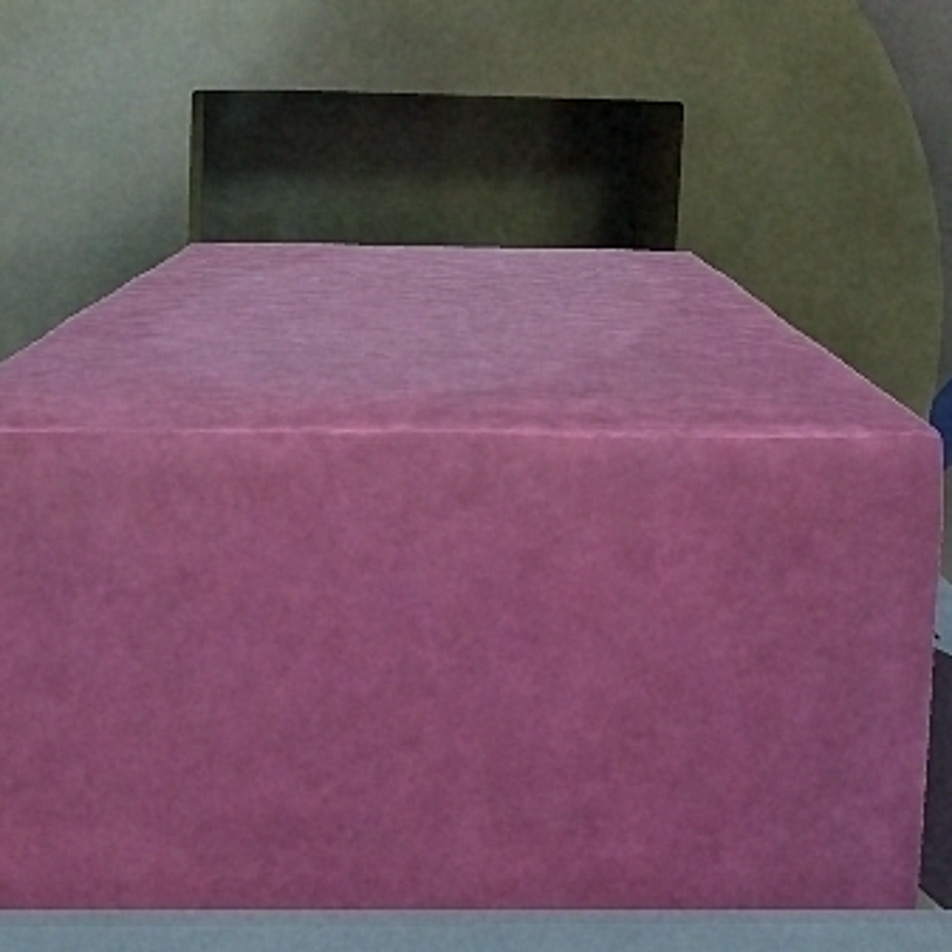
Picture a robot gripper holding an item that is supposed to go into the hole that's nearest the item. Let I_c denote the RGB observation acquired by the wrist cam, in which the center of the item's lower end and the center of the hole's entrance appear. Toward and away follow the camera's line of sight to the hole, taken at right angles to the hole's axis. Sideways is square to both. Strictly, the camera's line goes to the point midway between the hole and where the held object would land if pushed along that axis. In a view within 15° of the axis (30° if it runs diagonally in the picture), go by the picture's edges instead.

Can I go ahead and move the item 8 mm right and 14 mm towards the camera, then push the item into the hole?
No. Swing the item's back end 8.6 degrees right and 4.2 degrees away from the camera, pivoting on its leading end. Then make that move, and push it straight in.

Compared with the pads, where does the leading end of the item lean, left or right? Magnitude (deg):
0.3 degrees right
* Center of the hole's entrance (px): (441, 341)
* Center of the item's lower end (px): (435, 492)
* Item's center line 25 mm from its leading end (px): (428, 610)
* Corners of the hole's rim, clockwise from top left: (188, 86), (683, 101), (662, 564), (179, 600)
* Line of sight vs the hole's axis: 18.3 degrees
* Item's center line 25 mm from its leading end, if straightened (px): (473, 611)
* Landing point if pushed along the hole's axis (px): (426, 467)
